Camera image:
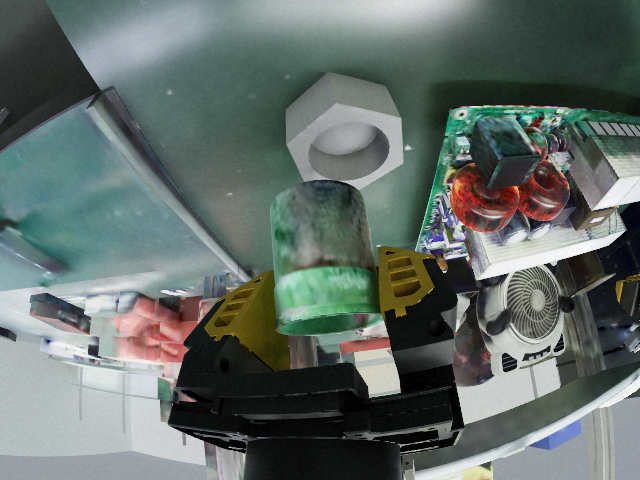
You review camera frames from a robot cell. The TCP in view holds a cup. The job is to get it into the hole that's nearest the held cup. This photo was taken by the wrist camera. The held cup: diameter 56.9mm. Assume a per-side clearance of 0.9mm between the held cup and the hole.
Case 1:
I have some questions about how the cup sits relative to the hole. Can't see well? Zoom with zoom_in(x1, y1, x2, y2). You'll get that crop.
zoom_in(160, 90, 460, 390)
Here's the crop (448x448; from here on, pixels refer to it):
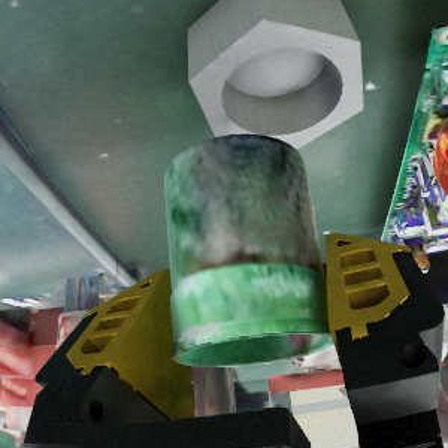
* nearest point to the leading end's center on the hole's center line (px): [300, 174]
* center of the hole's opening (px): [282, 95]
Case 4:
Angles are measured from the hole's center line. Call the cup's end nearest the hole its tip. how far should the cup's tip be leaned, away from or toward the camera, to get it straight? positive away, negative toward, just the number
+2.0°
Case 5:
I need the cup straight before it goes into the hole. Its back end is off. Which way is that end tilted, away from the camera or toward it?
Away from the camera.
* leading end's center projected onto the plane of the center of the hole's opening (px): [226, 95]
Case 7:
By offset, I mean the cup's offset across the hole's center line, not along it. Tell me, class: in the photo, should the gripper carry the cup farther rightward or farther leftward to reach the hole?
It should carry it farther rightward.
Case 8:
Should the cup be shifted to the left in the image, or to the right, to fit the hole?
It should be shifted to the right.
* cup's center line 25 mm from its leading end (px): [241, 231]
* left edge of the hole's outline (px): [222, 105]
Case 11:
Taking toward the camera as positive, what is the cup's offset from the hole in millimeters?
6.2 mm
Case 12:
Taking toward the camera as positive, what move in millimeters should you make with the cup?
-6.2 mm
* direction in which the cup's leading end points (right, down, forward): [-0.10, -0.88, 0.46]
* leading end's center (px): [235, 176]
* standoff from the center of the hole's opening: 47.0 mm
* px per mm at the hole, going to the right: 2.1
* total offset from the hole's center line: 27.1 mm
